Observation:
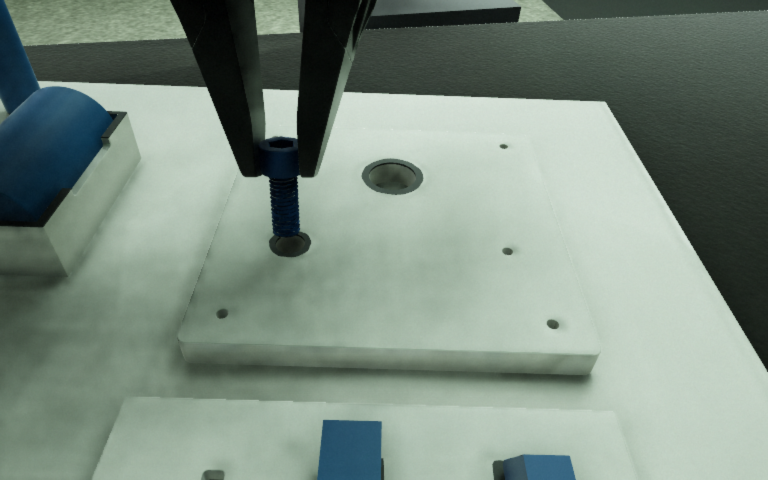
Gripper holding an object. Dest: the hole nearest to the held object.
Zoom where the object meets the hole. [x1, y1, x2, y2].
[210, 150, 360, 300]
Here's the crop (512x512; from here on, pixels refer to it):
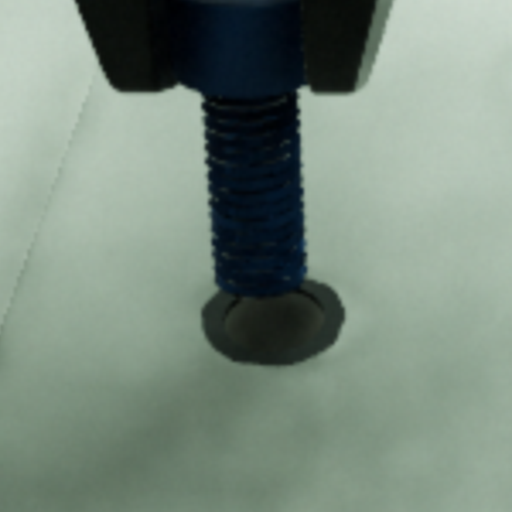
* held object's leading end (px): (261, 279)
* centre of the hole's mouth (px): (273, 317)
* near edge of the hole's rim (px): (277, 351)
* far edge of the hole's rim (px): (270, 285)
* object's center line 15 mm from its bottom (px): (251, 125)
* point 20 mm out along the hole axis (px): (254, 141)
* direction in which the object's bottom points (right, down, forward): [-0.04, 0.87, 0.50]
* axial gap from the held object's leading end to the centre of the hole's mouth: 5.2 mm
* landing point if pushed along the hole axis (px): (266, 323)
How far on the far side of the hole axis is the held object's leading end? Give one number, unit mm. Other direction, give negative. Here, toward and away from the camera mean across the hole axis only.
-0.6
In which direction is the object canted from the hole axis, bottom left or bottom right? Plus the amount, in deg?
3 deg left
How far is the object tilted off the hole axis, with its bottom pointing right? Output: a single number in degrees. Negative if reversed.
-3
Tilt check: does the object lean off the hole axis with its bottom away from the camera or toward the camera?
toward
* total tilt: 12 deg
